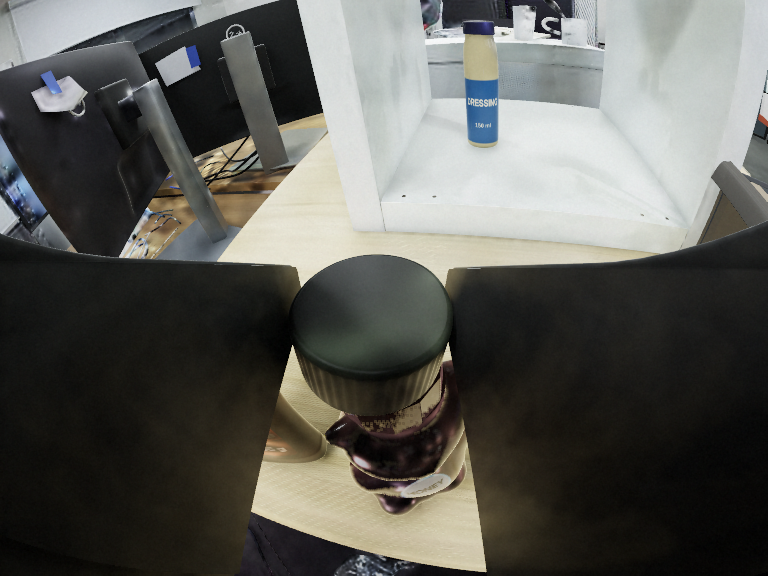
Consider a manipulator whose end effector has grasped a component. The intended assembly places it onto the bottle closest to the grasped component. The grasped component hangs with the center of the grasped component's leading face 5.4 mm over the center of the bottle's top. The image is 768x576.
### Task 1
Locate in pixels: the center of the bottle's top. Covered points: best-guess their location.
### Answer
(382, 359)

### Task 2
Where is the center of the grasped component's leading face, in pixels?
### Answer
(370, 349)

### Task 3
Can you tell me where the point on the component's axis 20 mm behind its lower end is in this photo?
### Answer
(369, 303)

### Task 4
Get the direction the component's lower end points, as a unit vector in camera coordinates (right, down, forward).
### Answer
[-0.01, 0.66, 0.75]

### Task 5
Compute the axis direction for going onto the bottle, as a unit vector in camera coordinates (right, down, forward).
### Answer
[0.15, 0.68, 0.72]

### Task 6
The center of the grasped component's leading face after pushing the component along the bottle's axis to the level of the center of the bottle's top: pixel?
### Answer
(374, 360)

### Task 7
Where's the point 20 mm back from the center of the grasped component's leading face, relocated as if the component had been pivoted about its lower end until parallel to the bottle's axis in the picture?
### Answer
(355, 301)

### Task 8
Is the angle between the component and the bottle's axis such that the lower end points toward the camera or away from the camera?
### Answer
Away

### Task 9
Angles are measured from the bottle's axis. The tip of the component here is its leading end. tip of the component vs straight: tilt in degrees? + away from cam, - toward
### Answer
+5°

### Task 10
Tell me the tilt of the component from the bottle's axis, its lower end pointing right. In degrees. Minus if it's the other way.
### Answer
-8

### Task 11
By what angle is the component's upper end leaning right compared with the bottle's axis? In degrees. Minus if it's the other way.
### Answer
8
